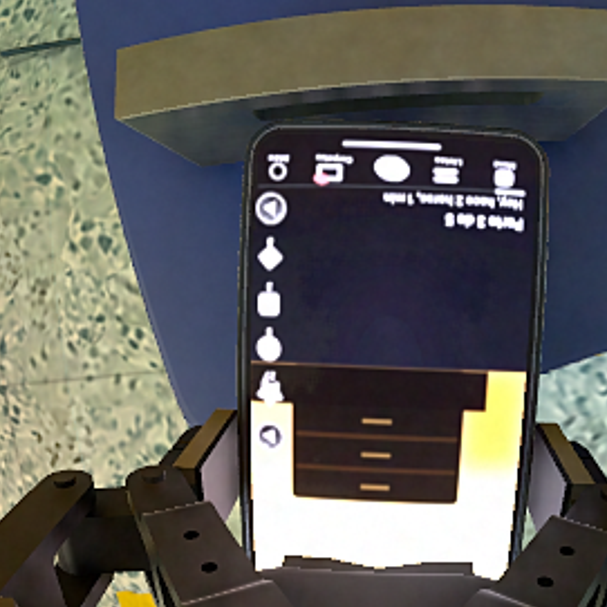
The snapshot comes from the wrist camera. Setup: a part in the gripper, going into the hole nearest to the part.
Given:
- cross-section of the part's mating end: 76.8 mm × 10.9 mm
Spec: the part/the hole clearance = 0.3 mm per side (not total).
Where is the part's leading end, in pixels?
[398, 124]
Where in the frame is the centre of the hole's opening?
[398, 102]
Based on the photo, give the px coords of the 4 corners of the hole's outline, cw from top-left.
[249, 110], [546, 91], [536, 104], [259, 121]
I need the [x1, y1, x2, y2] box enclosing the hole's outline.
[249, 91, 546, 121]
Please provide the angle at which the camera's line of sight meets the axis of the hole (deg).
72
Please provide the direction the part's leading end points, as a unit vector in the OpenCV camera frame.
[0.04, -0.99, -0.12]
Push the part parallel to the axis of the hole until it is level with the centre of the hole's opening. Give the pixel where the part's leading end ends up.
[396, 95]
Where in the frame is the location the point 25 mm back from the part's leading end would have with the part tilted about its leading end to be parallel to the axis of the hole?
[405, 220]
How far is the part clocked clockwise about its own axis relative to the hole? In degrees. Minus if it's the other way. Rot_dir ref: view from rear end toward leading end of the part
0
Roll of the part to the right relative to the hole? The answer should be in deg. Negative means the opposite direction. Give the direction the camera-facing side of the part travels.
0
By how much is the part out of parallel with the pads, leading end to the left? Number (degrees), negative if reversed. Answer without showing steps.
0
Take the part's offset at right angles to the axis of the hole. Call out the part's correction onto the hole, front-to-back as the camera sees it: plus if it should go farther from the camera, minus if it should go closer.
+6 mm
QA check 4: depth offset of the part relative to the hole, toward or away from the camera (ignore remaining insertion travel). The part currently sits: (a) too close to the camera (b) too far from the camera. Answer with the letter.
a
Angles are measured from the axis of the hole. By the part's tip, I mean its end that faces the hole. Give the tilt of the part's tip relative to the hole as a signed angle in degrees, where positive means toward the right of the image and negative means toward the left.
+7°
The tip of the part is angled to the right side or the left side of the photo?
It is angled to the right side.
